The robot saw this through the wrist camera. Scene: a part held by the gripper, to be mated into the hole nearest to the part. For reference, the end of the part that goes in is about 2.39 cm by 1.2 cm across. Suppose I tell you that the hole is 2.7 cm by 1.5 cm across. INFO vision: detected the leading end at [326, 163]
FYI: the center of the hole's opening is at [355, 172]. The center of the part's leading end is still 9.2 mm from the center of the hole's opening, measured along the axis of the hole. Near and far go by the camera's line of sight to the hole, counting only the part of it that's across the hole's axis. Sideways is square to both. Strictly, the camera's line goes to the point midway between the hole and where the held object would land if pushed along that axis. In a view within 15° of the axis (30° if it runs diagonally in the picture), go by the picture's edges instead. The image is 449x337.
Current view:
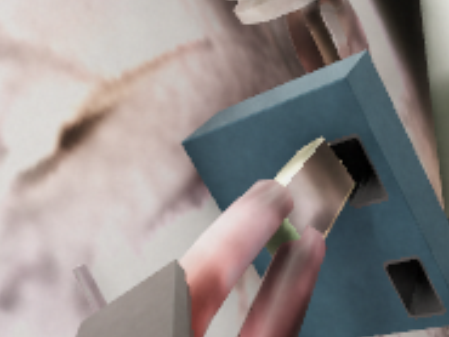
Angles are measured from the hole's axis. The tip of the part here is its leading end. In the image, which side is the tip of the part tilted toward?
Left

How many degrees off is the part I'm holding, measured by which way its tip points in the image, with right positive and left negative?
-2.3°

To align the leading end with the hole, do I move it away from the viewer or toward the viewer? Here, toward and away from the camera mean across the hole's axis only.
away

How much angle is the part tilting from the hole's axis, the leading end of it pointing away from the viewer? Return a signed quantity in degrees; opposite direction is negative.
+3.2

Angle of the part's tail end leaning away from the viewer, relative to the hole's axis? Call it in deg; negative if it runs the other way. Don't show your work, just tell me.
-3.2

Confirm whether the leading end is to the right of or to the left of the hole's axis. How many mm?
10.7 mm left

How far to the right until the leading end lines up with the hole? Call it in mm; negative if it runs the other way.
+10.7

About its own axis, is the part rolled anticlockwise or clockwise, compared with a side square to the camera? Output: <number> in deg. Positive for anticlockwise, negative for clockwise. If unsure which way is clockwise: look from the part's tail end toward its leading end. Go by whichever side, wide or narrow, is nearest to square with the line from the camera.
-28.0

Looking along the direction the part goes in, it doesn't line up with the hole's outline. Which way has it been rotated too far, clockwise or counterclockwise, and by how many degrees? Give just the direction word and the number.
counterclockwise 10.7

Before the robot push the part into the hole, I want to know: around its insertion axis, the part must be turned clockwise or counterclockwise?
Clockwise

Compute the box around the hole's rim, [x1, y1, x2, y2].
[323, 136, 387, 205]

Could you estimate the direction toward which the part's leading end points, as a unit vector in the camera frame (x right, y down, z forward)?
[0.26, -0.37, 0.89]

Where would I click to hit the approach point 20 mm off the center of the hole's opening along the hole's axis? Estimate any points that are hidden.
[341, 199]

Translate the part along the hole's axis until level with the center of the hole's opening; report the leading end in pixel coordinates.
[334, 152]

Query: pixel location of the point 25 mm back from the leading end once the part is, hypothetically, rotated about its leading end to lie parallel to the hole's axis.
[304, 199]

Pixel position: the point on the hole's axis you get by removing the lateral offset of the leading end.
[348, 184]
